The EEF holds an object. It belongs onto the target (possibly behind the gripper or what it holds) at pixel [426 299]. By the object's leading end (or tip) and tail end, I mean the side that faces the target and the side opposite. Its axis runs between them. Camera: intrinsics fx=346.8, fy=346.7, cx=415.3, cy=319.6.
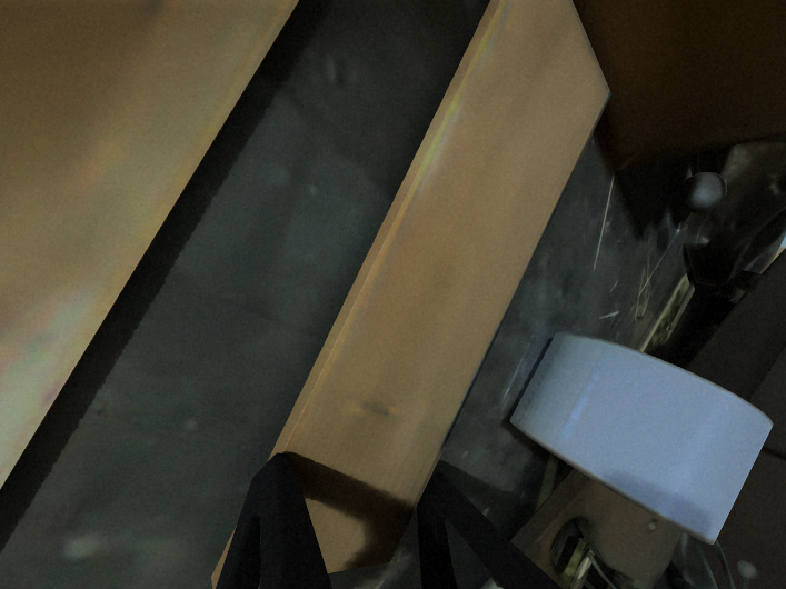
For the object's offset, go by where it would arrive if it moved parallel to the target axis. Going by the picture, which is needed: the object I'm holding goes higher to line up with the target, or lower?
lower
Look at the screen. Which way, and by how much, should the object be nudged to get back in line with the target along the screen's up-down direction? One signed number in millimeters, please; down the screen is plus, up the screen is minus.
+3.9 mm
